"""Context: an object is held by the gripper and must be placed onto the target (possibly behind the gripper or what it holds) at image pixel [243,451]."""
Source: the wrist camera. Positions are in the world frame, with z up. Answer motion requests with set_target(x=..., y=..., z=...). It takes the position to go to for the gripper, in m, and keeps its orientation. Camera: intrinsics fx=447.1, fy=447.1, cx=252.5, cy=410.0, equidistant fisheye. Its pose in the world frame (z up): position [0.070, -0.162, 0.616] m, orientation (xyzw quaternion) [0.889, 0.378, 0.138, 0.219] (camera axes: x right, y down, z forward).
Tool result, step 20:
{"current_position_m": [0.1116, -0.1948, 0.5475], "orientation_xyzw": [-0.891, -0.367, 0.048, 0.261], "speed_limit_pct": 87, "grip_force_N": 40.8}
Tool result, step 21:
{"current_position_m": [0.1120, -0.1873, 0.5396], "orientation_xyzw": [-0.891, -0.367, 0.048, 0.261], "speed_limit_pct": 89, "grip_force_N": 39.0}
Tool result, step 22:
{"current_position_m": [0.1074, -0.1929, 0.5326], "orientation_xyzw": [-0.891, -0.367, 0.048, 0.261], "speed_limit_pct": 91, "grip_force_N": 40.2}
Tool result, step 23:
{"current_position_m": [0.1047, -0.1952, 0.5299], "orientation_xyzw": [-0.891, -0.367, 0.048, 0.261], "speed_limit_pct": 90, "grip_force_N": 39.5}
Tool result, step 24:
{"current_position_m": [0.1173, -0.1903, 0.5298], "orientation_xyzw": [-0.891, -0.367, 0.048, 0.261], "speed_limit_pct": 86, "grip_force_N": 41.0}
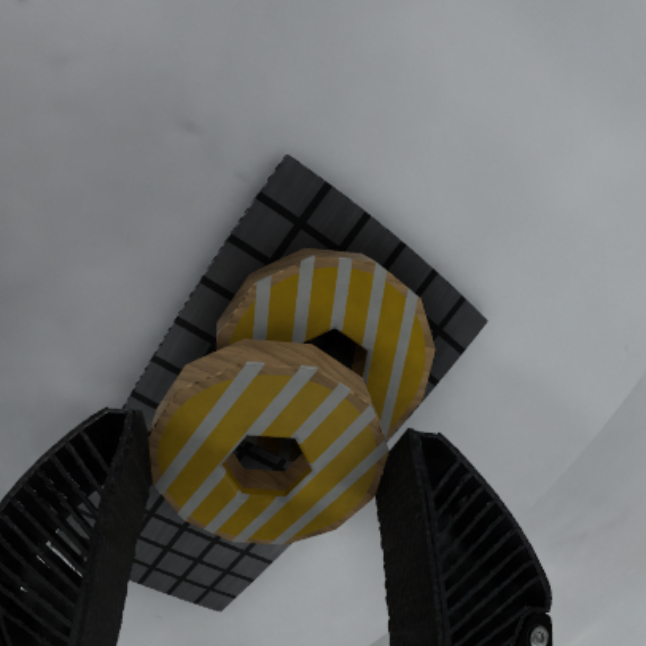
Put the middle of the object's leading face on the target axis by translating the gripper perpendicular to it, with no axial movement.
set_target(x=0.1236, y=-0.2029, z=0.5298)
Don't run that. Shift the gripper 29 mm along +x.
set_target(x=0.1463, y=-0.1903, z=0.5298)
